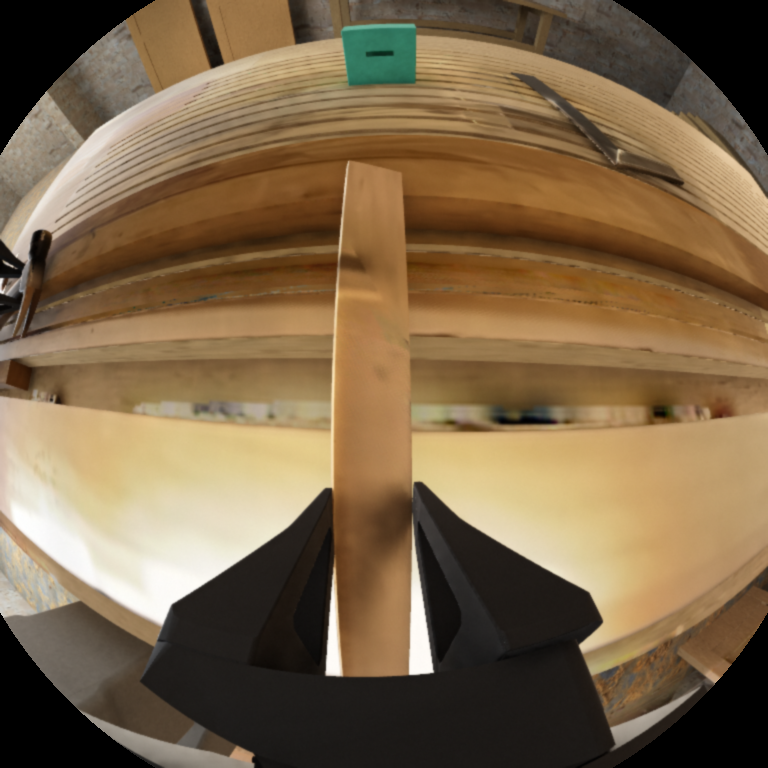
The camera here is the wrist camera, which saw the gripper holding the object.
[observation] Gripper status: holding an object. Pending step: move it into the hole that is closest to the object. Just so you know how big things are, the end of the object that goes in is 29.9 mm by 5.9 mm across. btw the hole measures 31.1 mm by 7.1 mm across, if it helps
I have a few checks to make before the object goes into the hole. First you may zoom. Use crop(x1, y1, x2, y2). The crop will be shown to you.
crop(260, 10, 650, 400)
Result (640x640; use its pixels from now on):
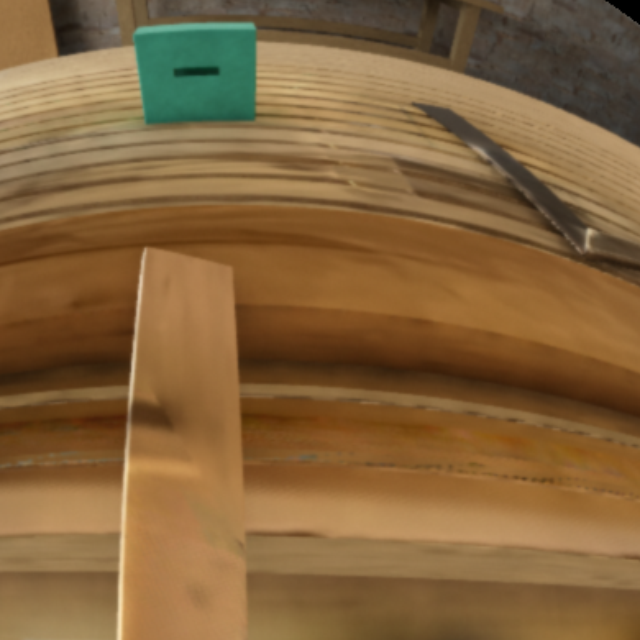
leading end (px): (187, 261)
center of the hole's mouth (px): (196, 71)
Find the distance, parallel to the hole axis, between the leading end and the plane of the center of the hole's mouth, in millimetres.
Hard to tell when looking along the axis: roughly 223 to 266 mm. A look from the side would settle it.
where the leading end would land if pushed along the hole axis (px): (198, 71)
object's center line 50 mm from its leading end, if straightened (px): (183, 364)
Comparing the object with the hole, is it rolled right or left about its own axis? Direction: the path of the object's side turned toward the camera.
right
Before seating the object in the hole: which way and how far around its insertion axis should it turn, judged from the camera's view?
counterclockwise 20°
